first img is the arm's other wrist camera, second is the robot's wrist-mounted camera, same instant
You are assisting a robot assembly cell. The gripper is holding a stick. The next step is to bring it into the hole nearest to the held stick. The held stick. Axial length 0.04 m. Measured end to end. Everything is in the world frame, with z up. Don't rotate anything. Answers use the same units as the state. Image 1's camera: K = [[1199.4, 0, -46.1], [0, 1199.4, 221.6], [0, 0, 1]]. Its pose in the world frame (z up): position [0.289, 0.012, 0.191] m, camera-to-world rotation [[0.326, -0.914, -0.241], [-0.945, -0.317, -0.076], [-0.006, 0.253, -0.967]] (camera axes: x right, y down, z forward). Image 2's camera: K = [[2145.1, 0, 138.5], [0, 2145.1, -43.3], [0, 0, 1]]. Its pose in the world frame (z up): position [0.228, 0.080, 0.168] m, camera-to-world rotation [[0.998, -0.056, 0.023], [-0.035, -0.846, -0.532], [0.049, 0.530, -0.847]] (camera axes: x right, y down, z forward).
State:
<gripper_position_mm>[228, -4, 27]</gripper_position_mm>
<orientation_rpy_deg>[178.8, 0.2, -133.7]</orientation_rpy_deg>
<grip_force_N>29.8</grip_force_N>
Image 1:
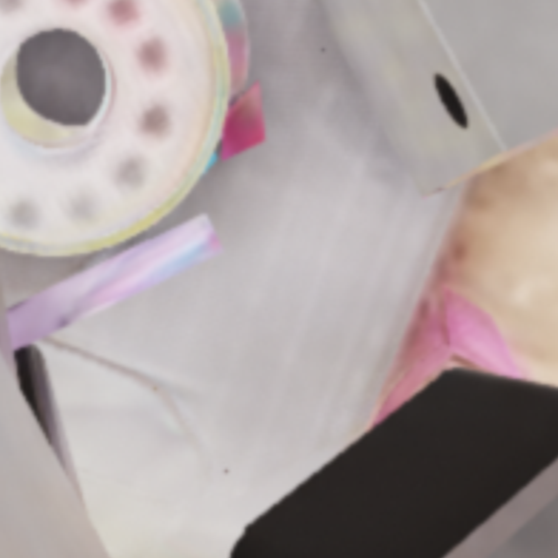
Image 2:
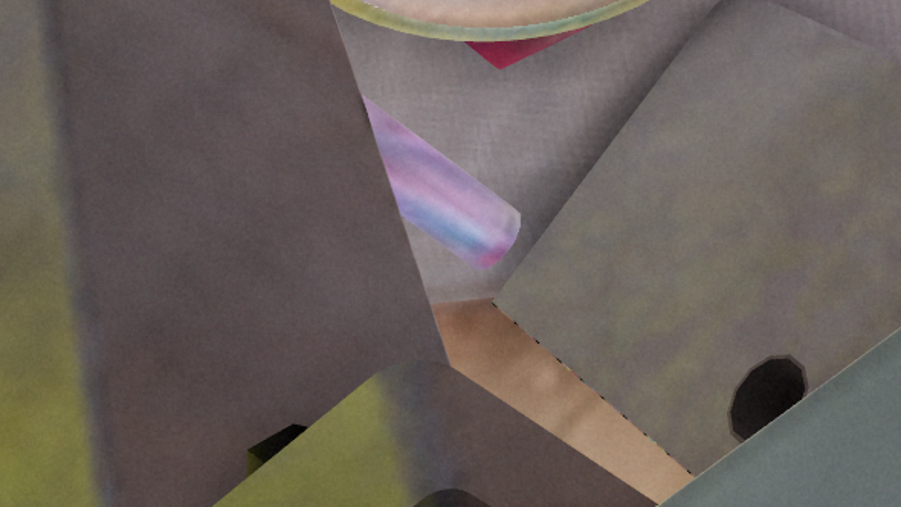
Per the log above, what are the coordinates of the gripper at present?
[228, -4, 27]
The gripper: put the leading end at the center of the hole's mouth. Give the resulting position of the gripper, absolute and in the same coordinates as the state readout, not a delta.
[255, -29, 22]
